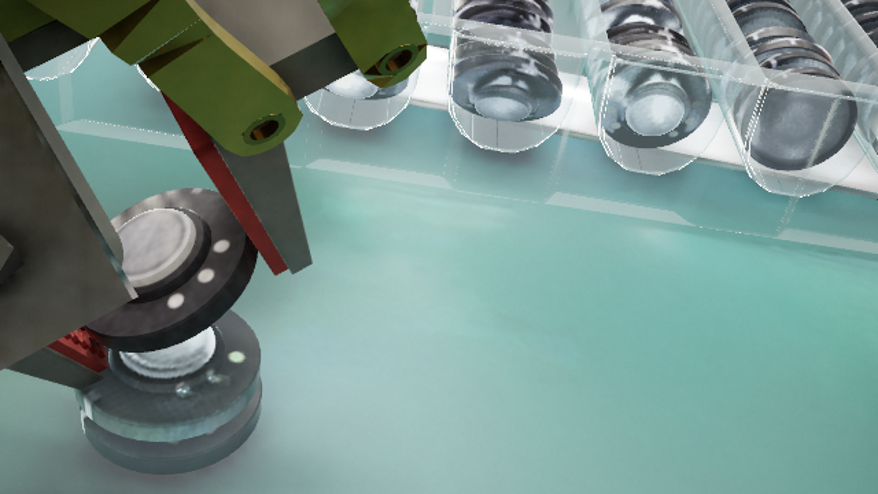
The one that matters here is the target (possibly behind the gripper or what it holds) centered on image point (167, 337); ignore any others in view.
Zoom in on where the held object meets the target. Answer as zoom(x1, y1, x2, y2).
zoom(40, 180, 290, 430)
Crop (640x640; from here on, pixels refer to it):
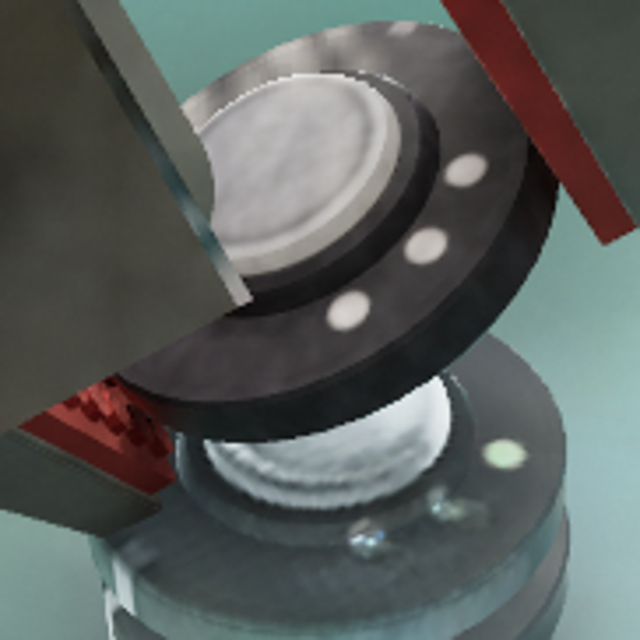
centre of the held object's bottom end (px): (335, 242)
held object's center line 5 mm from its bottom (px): (303, 201)
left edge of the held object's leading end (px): (110, 323)
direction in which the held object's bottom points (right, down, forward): [0.24, 0.63, 0.74]
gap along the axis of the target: 11.9 mm
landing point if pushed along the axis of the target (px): (340, 358)
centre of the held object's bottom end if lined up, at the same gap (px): (321, 287)
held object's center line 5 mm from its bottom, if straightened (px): (332, 190)
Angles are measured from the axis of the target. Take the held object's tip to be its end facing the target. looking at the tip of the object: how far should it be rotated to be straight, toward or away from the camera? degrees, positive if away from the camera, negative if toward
-6.3°
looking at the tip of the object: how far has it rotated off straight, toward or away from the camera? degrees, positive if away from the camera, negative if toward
+6.3°
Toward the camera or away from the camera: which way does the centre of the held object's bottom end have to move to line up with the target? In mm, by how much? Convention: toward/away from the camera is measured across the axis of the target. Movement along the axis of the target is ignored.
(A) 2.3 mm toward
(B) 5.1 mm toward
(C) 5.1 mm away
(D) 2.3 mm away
B
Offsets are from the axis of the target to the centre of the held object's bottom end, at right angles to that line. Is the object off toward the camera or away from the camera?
away from the camera
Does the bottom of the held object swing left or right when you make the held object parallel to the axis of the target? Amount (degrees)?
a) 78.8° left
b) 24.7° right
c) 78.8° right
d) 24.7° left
d
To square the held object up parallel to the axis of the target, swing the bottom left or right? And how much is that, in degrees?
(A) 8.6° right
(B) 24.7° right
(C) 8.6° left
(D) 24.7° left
D
